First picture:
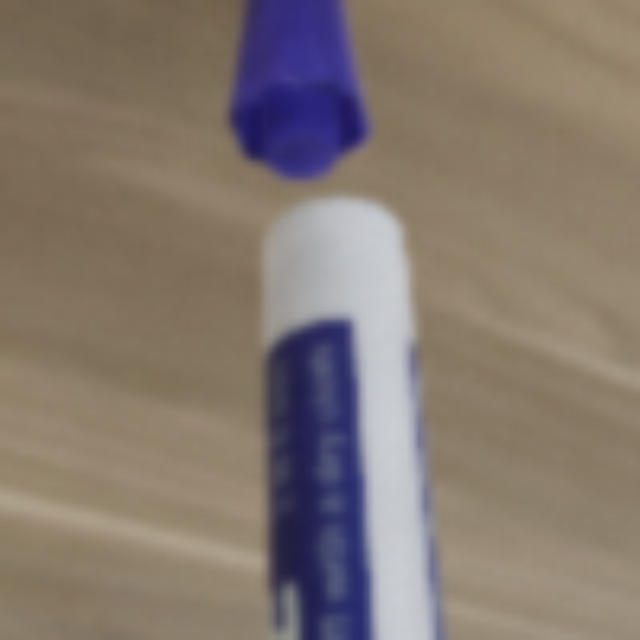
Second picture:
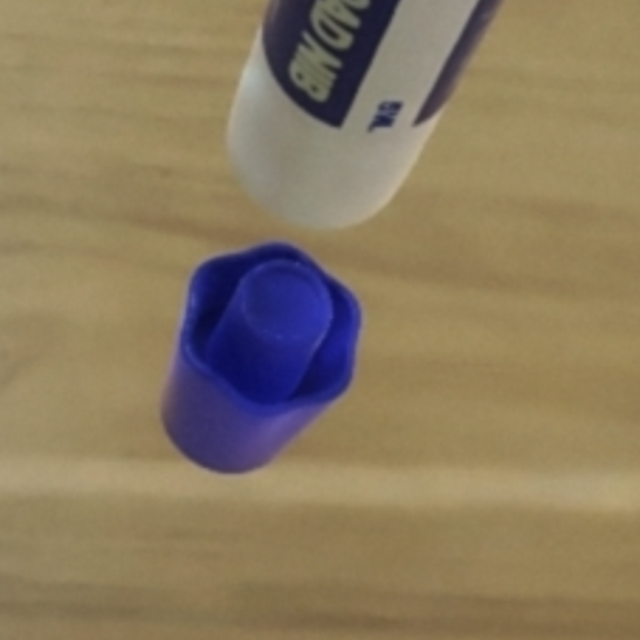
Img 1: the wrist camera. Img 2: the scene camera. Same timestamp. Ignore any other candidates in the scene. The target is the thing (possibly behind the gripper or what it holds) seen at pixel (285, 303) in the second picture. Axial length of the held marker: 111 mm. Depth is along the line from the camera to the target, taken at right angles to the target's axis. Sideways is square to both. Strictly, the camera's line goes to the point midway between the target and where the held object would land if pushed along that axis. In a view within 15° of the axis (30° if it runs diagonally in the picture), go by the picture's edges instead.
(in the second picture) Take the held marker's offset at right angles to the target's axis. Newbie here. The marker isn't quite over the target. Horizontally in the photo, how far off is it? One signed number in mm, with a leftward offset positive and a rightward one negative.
+4.3 mm
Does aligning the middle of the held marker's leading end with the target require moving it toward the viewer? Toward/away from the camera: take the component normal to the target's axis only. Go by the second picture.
Yes
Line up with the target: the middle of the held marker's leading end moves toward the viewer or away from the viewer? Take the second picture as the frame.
Toward
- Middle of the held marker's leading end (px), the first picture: (333, 240)
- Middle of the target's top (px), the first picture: (301, 158)
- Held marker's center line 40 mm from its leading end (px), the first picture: (351, 544)
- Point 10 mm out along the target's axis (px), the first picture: (304, 217)
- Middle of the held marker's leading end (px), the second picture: (315, 148)
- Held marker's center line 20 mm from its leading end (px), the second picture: (370, 26)
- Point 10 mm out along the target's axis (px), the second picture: (309, 258)
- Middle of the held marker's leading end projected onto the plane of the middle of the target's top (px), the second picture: (270, 239)
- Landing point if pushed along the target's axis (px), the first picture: (326, 127)
